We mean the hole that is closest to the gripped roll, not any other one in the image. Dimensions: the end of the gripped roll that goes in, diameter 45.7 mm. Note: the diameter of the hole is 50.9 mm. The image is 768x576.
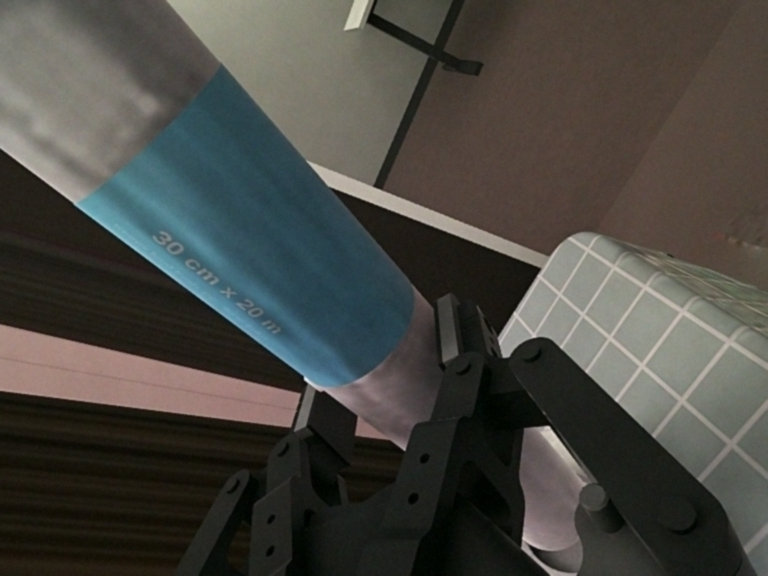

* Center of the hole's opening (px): [565, 521]
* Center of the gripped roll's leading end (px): [549, 505]
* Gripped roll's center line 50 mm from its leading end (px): [513, 472]
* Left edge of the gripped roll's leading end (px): [511, 514]
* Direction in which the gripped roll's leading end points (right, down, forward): [0.56, 0.60, 0.58]
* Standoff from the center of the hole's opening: 16.3 mm
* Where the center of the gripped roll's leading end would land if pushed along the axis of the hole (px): [555, 515]
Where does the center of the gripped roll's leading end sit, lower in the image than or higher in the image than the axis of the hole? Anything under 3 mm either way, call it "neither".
Higher
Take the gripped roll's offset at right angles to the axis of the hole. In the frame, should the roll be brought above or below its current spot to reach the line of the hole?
Below
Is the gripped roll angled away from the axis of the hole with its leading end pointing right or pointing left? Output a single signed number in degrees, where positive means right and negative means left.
7.1
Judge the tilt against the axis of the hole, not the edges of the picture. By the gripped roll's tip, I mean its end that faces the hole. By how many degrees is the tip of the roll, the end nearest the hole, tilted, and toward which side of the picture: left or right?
7.1° to the right
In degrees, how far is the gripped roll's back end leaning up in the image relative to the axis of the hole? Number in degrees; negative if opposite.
1.2
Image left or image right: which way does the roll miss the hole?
Image left
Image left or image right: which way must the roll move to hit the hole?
Image right
